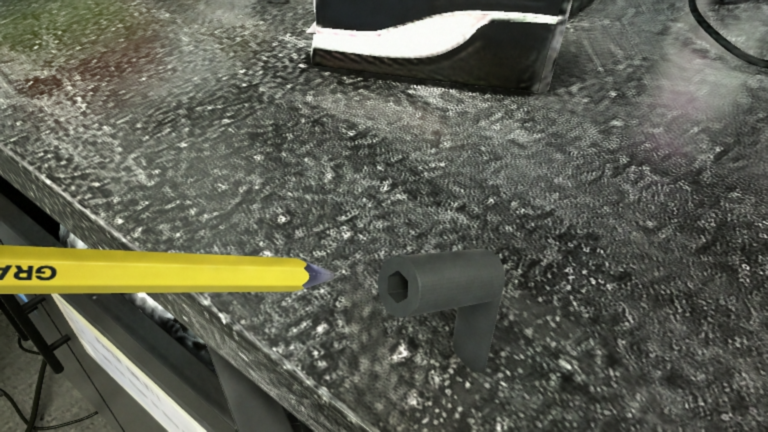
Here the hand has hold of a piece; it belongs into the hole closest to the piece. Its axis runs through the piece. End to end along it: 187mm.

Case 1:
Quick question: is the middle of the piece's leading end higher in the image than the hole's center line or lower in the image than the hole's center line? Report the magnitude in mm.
4.9 mm higher
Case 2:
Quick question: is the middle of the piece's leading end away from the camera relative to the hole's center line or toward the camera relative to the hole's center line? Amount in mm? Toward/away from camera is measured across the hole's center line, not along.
0.4 mm away
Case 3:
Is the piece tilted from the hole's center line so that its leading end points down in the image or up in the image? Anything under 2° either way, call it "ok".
down
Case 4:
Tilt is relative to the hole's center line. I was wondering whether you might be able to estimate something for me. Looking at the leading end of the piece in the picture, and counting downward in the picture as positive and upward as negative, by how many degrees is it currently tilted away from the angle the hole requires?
+5°
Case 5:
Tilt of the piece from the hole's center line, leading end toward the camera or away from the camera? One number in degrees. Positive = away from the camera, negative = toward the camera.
5
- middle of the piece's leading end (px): (333, 275)
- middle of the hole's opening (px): (397, 287)
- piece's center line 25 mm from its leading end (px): (242, 273)
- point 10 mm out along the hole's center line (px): (369, 290)
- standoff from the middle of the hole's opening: 20.4 mm
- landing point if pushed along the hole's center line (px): (394, 268)
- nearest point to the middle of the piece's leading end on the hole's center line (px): (336, 295)
